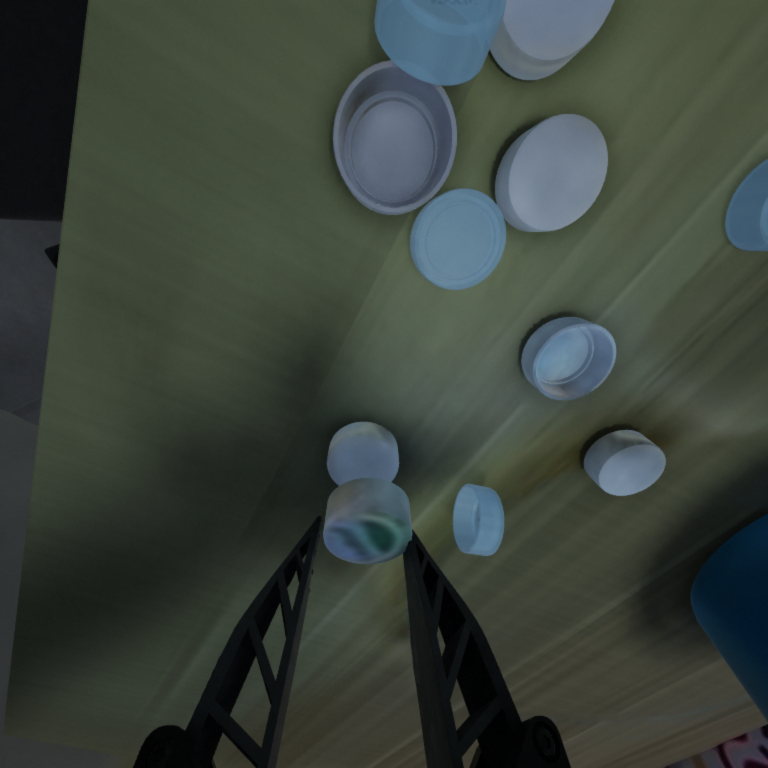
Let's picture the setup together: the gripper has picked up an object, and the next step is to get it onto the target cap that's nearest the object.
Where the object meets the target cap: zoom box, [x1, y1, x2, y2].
[280, 420, 440, 580]
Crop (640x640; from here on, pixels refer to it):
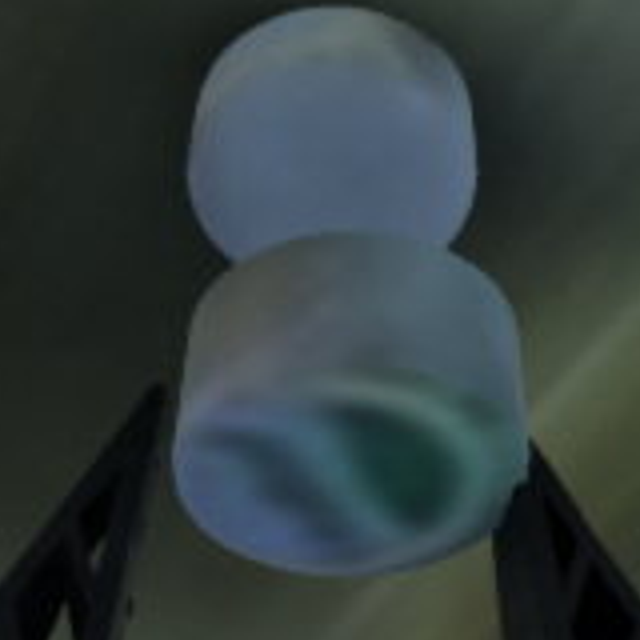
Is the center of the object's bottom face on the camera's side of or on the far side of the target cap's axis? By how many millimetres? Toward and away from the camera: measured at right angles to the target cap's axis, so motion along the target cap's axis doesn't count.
0 mm
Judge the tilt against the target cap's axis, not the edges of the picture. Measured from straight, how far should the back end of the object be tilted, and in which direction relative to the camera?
6°, toward the camera
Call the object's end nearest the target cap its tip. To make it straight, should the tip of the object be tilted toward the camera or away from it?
The tip should be tilted 6° away from the camera.
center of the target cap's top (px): (332, 187)
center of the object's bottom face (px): (354, 343)
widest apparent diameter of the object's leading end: 327 px
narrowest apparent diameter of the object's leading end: 216 px
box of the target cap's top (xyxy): [188, 67, 476, 296]
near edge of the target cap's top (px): (335, 66)
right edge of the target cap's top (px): (476, 190)
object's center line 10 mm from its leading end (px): (352, 433)
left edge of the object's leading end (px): (189, 341)
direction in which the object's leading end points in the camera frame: [-0.03, -0.51, 0.86]
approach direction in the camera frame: [-0.03, -0.42, 0.91]
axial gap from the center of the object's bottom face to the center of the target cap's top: 23 mm
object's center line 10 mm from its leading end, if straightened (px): (352, 426)
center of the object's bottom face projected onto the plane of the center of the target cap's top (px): (356, 189)
